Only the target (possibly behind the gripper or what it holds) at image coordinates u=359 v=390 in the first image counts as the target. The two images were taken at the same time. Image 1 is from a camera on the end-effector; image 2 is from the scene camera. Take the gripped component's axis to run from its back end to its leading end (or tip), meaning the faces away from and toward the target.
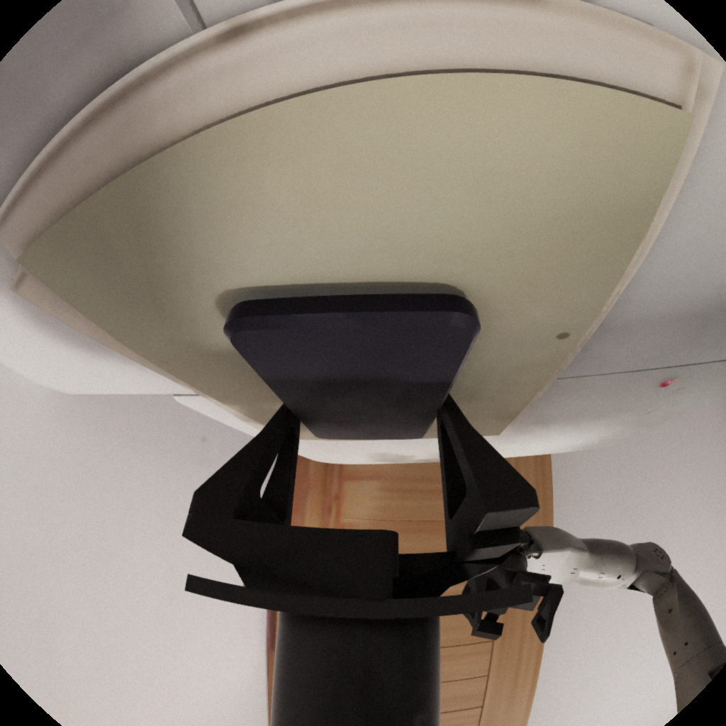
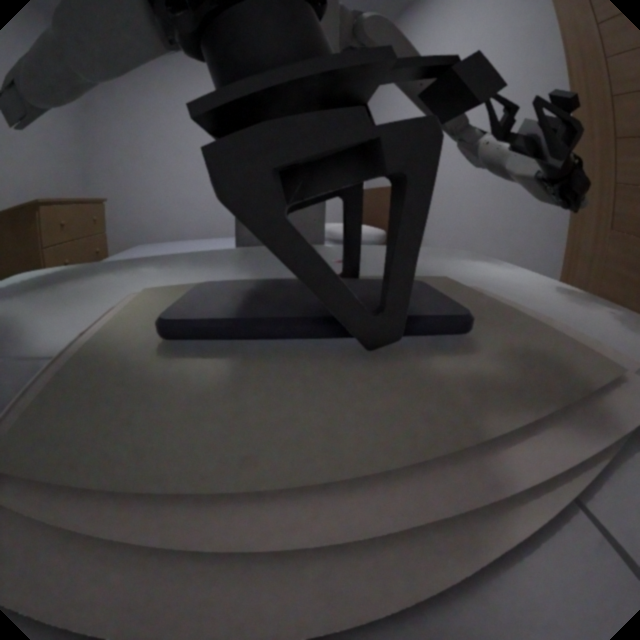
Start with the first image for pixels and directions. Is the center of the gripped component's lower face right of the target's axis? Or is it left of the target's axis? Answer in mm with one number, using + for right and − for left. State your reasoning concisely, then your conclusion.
Leading end at [362, 388], target at [359, 390]
Gap along the axis ≈ 3.3 mm
Pushed straight on, it lands at [363, 381]
Its miss has a component of 3.6 px right
Scale that way ≈ 2.19 px/mm
Offset = 3.6 / 2.19 = 1.6 mm
=> +1.6
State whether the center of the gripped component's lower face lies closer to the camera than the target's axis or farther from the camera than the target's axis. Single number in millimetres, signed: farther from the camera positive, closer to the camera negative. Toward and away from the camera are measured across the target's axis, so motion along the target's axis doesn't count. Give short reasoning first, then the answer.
The first image: leading end at [362, 388], target at [359, 390]
The second image: leading end at [315, 311], target at [342, 320]
Let g be the gap along the axis, d the offset away from the first image's camera, and s the offset to the right in the first image
s ≈ 1.7 mm
In the first image it looks -1.0 mm out along the axis: 0.94 g + 0.33 d = -1.0
In the second image it looks -12.8 mm across the axis (right is positive): 1.0 d - 0.08 s = -12.8
Solving: g = 3.4 mm, d = -12.7 mm
=> -12.7
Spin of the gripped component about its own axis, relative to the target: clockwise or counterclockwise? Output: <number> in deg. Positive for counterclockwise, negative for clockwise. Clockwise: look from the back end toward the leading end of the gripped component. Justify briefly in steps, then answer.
Across its leading end, its midline runs from [286, 388] to [441, 387]
Matched to the target, that would run from [290, 392] to [442, 383]
So it's rolled about 8° clockwise
=> -8
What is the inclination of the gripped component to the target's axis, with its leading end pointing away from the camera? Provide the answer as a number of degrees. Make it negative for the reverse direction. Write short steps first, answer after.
Leading end at [362, 388]
10 mm back along its center line: [362, 410]
If it were straight, that would be at [362, 410]
The difference has a component of 0.1 px closer to the camera
At about 0.64 px/mm, that's 0.1 / 0.64 = 0.2 mm
Its back end leans asin(0.2 / 10) = 1° that way, so its leading end points farther from the camera
=> +1
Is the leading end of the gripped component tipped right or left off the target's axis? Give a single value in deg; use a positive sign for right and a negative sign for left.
-1
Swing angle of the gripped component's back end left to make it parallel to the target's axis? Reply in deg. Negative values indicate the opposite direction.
+1
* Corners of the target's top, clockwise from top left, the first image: [13, 263], [699, 117], [499, 434], [293, 439]
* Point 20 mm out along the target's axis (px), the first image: [357, 431]
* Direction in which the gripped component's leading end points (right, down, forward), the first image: [0.02, -0.91, 0.42]
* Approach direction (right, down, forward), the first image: [0.03, -0.91, 0.41]
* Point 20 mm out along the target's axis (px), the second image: [344, 279]
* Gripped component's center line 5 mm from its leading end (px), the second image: [315, 302]
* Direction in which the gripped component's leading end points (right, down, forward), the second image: [-0.01, 0.94, 0.35]
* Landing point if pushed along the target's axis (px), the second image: [315, 318]
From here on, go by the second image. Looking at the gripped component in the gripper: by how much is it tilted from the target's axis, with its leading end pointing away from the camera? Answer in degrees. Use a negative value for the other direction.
-1
